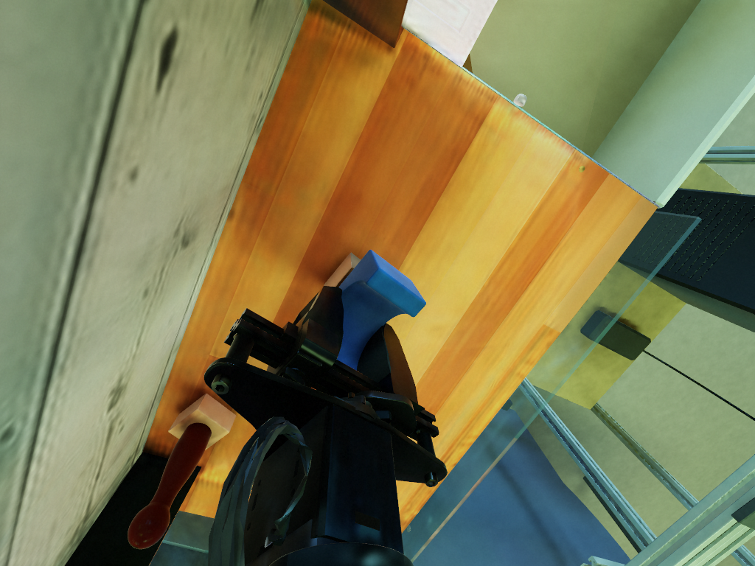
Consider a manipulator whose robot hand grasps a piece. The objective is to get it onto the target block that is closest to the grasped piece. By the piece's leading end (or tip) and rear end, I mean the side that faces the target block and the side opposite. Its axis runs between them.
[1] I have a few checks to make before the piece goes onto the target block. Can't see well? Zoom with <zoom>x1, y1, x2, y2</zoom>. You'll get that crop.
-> <zoom>270, 210, 460, 400</zoom>
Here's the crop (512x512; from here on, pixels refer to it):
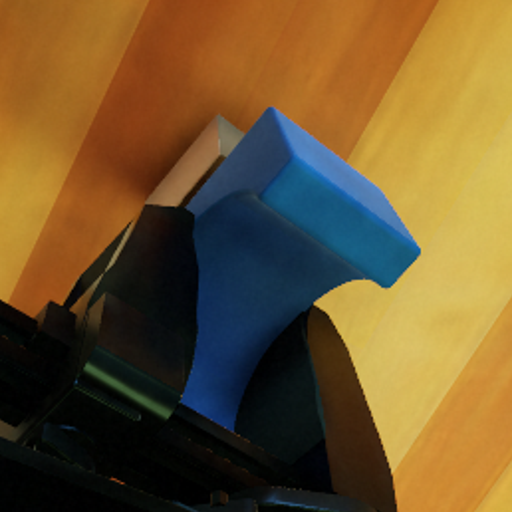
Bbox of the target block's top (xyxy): [132, 151, 325, 327]
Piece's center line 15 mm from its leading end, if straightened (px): (234,295)
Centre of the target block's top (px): (230,242)
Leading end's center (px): (231,260)
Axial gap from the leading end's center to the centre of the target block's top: 1.30 cm
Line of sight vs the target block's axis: 25 deg
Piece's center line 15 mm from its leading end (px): (240,297)

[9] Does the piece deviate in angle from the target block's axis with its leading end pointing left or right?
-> Left

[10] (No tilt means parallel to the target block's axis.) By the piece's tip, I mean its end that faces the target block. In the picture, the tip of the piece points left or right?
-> left
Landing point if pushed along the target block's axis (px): (229,234)
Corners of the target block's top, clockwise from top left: (219,151), (325,230), (239,327), (132,255)
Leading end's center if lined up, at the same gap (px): (231,269)
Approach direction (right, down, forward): [-0.09, -0.37, 0.93]

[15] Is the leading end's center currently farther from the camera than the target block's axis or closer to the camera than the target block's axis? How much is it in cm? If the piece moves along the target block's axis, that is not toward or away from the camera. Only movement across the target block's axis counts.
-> 0.21 cm closer

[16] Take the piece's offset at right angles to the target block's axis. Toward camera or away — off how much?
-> 2.1 mm toward the camera.

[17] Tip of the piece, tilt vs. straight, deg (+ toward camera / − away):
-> 2°

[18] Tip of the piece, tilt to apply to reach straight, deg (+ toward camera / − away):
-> -2°
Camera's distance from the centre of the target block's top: 18.7 cm
